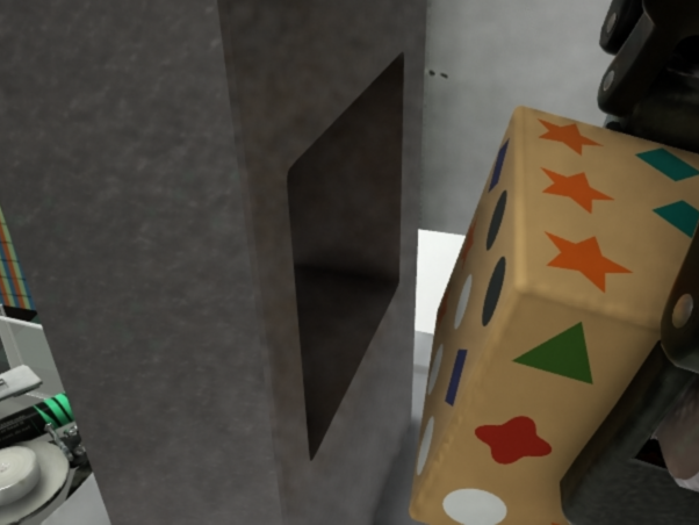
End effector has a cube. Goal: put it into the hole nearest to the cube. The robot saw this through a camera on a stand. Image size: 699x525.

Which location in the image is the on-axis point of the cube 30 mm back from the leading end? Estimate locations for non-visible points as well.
[618, 345]

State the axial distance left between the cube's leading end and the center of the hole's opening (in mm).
20.7 mm

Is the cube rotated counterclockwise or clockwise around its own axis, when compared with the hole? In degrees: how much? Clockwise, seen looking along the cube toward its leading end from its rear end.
Counterclockwise, 2°

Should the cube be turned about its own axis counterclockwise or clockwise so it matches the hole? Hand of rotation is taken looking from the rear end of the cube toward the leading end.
Clockwise

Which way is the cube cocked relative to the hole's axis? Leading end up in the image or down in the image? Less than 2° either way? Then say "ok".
Up

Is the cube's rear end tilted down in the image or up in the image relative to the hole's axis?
Down

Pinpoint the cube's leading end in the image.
[463, 301]

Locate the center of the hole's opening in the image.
[360, 244]

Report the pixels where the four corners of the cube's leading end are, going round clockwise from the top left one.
[515, 101], [516, 283], [405, 520], [435, 310]

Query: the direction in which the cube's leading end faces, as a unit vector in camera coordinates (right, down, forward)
[-0.96, -0.27, 0.03]

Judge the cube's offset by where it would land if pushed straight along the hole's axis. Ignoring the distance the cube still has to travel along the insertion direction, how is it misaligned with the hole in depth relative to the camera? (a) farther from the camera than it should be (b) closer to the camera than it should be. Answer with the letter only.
a

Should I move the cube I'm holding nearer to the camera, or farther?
I should move it nearer.

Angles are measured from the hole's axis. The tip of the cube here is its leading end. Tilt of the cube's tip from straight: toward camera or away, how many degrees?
Toward, 15°

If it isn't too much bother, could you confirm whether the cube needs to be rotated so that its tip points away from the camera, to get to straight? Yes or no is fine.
Yes

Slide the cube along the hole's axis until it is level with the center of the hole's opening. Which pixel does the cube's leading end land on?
[358, 282]

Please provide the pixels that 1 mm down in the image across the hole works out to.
5.2
